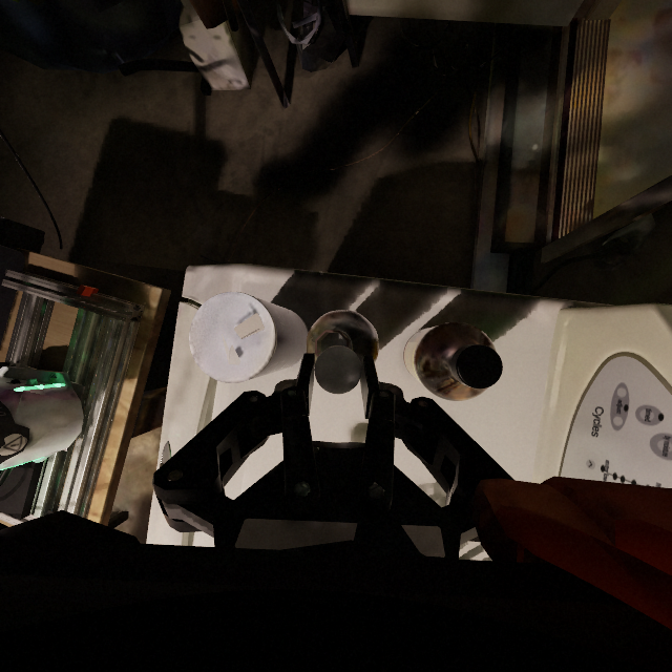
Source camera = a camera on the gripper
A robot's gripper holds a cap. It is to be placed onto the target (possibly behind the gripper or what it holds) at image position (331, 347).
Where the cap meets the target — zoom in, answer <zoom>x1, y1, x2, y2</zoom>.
<zoom>290, 280, 420, 410</zoom>
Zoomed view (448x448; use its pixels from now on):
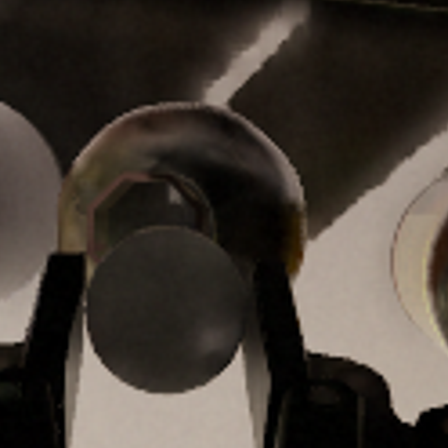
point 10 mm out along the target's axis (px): (136, 232)
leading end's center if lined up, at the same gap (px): (139, 231)
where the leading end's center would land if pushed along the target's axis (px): (168, 300)
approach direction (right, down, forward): [0.13, 0.02, 0.99]
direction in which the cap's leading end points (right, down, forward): [-0.03, 0.02, 1.00]
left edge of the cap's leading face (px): (86, 303)

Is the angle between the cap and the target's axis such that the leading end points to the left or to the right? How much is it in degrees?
left, 9°

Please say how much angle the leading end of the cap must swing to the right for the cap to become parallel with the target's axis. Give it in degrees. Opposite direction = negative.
9
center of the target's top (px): (144, 231)

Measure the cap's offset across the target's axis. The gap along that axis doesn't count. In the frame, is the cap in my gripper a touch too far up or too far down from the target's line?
down

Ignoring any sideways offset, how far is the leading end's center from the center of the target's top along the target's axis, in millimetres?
Can't tell exactly from nearly end-on: about 0 to 10 mm. A side view would help.
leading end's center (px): (164, 302)
